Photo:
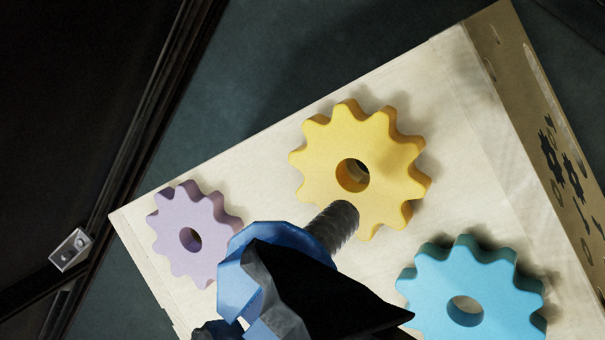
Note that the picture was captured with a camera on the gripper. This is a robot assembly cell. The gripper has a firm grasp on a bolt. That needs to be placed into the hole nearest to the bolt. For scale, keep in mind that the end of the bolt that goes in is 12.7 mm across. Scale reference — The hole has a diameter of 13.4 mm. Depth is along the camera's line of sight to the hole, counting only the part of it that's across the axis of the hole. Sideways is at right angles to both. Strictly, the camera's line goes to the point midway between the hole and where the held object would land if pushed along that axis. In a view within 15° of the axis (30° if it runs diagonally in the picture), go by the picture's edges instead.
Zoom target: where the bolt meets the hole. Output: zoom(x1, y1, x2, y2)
zoom(260, 100, 440, 280)
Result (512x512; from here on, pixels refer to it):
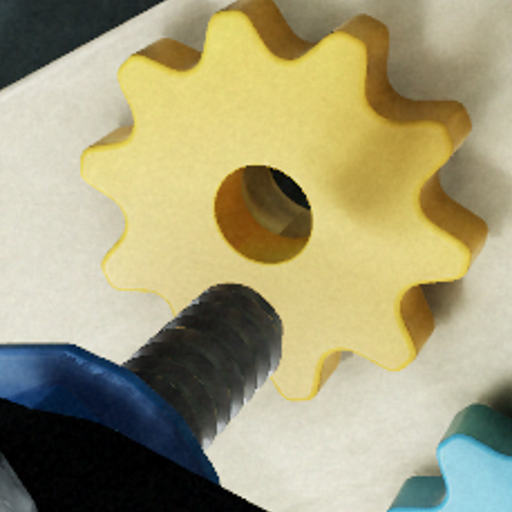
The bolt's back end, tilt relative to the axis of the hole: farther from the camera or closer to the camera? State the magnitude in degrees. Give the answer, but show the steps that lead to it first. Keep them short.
If it were straight, the bolt would be seen about 34° from end-on
It's seen about 31° from end-on
Its back end leans 34 - 31 = 3° closer to the camera, so its leading end points farther from the camera
Answer: Closer, 3 degrees
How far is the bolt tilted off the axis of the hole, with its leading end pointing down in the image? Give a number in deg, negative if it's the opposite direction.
1
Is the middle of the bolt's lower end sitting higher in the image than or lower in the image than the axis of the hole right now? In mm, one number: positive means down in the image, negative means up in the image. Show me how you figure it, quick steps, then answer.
Leading end at (240, 322), hole at (262, 214)
Gap along the axis ≈ 17.8 mm
Pushed straight in, it lands at (293, 266)
Its miss has a component of 58.2 px down in the image
Scale that way ≈ 7.76 px/mm
Offset = 58.2 / 7.76 = 7.5 mm
Answer: 7.5
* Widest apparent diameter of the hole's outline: 105 px
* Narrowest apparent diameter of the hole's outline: 89 px
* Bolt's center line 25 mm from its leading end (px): (154, 407)
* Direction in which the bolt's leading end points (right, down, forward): [0.43, -0.29, 0.86]
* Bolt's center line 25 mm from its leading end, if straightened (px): (149, 418)
